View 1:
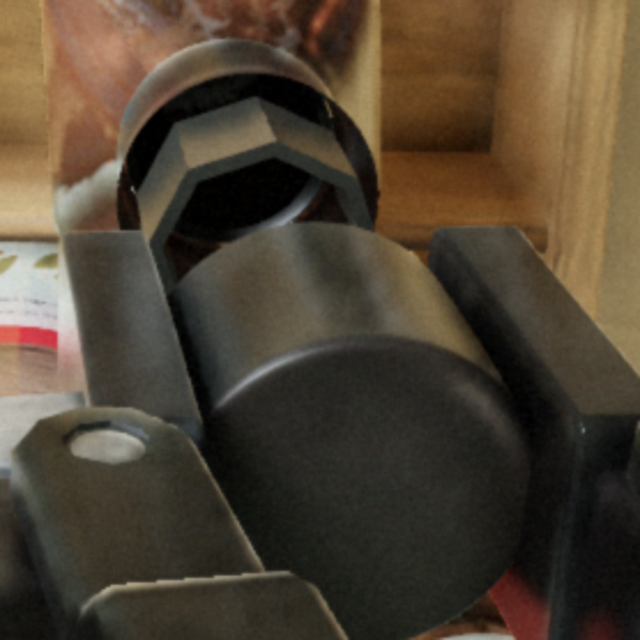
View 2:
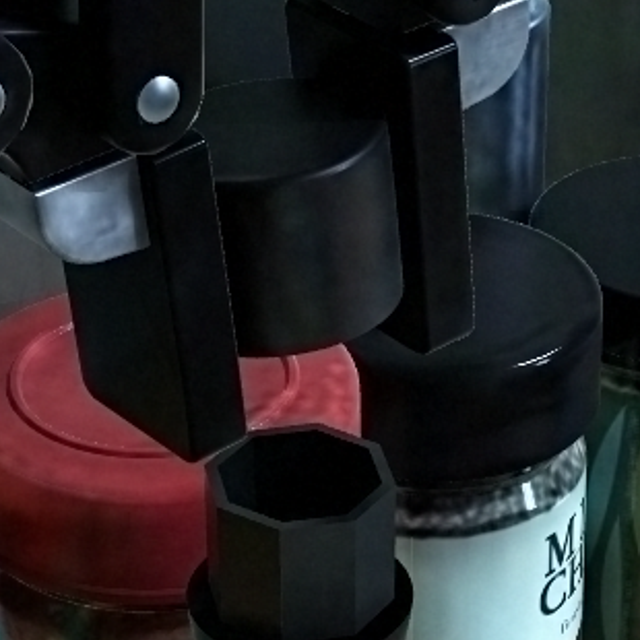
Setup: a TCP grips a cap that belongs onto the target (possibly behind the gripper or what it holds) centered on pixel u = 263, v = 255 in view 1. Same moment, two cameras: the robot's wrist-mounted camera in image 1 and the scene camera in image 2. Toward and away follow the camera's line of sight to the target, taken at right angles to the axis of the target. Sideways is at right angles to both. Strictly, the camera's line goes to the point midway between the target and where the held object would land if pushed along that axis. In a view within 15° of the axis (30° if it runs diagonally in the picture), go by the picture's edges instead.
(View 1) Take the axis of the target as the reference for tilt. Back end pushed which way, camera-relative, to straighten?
Toward the camera.
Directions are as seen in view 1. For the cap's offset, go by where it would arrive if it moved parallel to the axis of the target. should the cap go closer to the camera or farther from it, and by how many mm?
closer to the camera, 2 mm
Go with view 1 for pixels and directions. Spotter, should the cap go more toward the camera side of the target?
Yes
